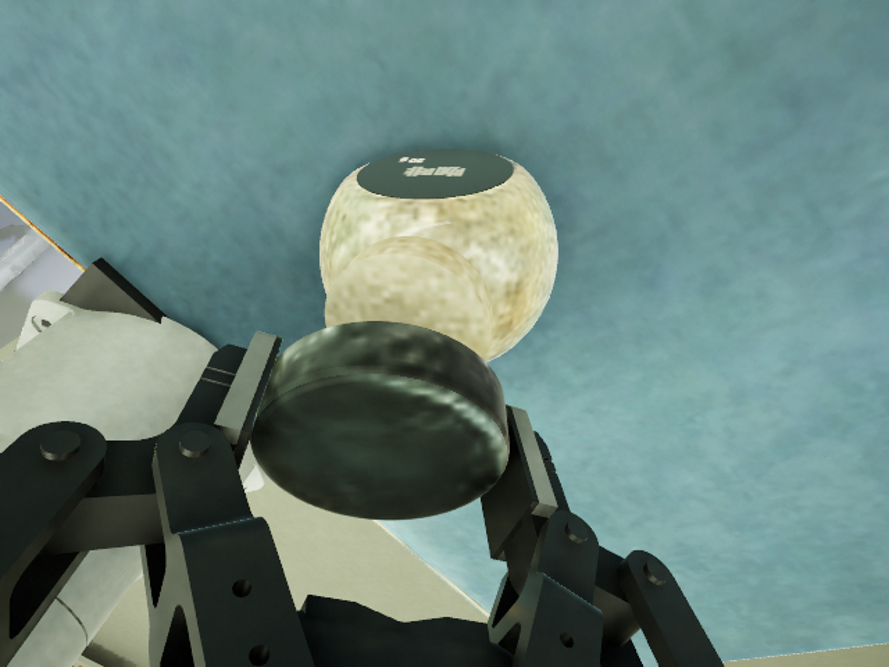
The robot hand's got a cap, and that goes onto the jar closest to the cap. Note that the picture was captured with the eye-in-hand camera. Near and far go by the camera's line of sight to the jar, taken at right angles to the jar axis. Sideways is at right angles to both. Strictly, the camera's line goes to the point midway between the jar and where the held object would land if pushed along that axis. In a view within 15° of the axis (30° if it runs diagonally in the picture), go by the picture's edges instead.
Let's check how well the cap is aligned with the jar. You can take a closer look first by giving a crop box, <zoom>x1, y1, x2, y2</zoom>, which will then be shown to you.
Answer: <zoom>230, 250, 610, 630</zoom>
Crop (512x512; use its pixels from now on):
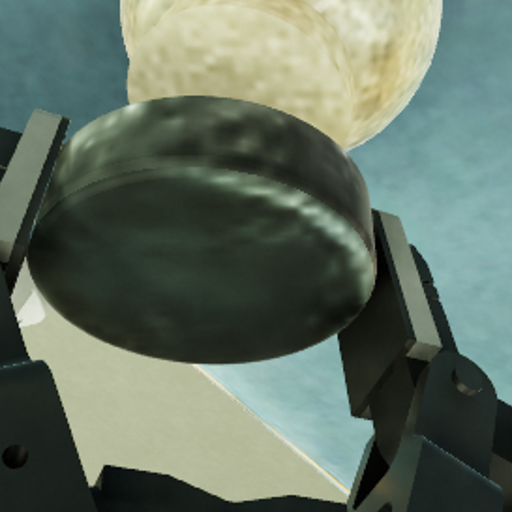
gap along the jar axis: 31.2 mm
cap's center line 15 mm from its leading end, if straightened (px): (187, 268)
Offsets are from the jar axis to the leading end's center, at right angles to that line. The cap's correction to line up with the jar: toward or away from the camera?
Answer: Toward
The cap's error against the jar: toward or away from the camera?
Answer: Away
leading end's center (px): (210, 213)
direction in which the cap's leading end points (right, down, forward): [0.00, -0.68, 0.73]
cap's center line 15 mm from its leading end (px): (203, 277)
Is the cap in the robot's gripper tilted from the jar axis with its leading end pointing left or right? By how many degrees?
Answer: left, 12.7°
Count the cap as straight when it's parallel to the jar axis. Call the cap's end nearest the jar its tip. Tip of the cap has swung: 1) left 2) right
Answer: 1
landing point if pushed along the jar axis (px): (247, 125)
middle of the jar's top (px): (236, 109)
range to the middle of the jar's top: 16.3 cm
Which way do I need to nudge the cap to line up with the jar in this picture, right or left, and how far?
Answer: Left, 3.9 mm
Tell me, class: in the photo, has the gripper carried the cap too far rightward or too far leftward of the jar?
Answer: It has carried it too far rightward.
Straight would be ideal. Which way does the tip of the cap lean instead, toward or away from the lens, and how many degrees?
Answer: Toward the lens, 3.9°
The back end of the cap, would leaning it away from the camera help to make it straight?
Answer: No
